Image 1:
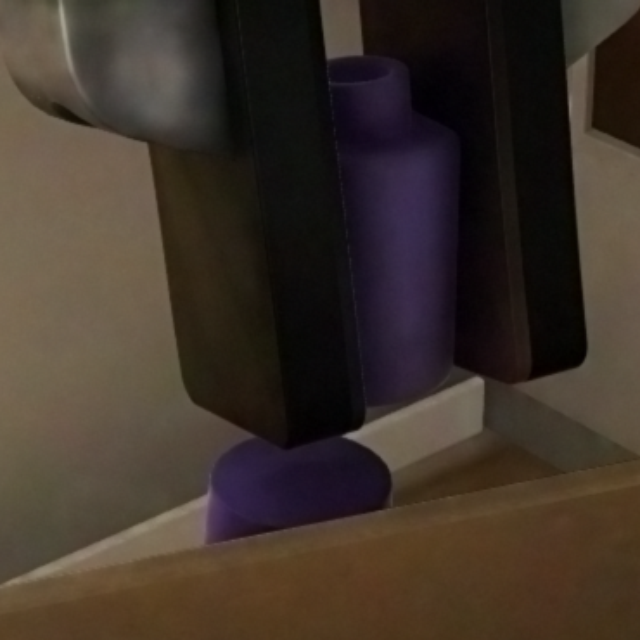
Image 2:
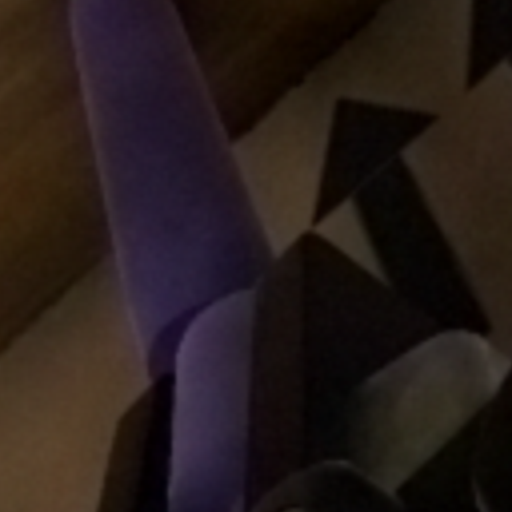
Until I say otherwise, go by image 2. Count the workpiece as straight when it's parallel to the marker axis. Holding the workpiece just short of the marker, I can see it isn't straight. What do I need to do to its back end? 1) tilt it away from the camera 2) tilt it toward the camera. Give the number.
1
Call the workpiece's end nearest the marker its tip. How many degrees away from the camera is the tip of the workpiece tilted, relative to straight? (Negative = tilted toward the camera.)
6°
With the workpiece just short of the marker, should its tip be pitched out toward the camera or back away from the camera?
Out toward the camera
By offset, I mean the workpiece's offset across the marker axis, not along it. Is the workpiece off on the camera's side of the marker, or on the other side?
the camera's side
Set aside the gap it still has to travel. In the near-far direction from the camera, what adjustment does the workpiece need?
Move it farther from the camera.
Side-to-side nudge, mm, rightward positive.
-3.7 mm
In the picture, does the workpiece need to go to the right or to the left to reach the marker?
It needs to go to the left.
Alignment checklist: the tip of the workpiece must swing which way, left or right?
left
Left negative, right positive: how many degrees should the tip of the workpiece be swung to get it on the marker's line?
-6°
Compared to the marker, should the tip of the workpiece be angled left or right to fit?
Left.
